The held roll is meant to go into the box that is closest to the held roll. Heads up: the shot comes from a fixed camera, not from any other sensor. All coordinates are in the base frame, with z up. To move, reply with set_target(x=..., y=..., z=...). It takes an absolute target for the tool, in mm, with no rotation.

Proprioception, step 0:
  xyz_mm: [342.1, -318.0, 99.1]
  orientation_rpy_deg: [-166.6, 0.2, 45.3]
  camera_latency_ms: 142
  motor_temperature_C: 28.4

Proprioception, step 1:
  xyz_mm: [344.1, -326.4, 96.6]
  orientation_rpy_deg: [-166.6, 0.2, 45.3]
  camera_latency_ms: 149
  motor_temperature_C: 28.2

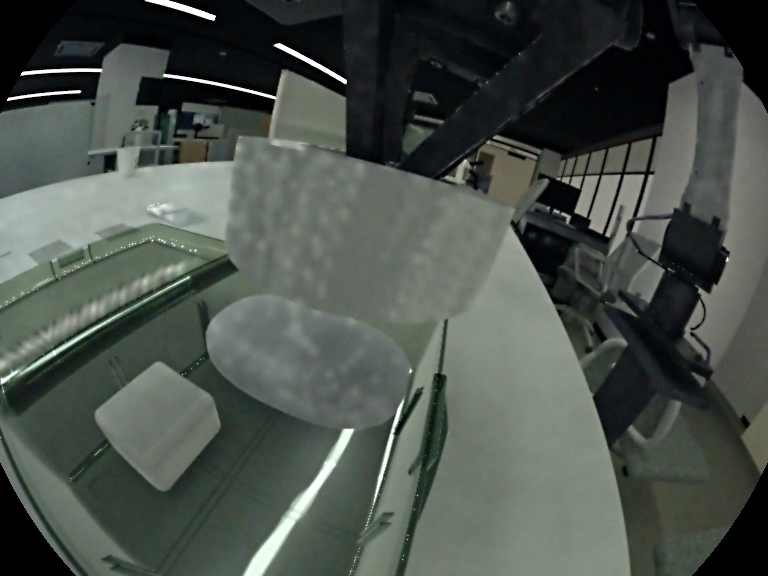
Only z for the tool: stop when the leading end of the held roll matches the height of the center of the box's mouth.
set_target(x=344.1, y=-326.4, z=59.0)

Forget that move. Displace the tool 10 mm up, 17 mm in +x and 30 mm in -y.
set_target(x=361.1, y=-356.4, z=106.6)

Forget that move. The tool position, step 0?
[342.1, -318.0, 99.1]
